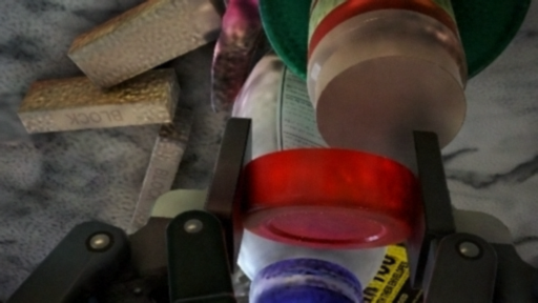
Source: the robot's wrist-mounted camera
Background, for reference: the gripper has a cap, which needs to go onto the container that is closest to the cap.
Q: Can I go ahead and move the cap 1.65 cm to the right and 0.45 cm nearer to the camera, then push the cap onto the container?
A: Not yet. Tilt the cap's rear end 3.9° to the right and 23.5° nearer to the camera, pivoting on its leading end. Then make that move, and slide it straight on.
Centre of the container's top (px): [389, 116]
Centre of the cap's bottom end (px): [328, 179]
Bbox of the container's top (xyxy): [314, 55, 467, 167]
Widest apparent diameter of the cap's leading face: 174 px
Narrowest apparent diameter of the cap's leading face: 57 px
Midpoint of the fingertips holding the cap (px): [329, 147]
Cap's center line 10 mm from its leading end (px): [326, 217]
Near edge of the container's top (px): [389, 54]
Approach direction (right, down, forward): [0.07, -0.70, 0.71]
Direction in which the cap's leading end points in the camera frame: [0.08, -0.93, 0.36]
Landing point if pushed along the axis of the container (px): [328, 131]
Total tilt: 23.8°
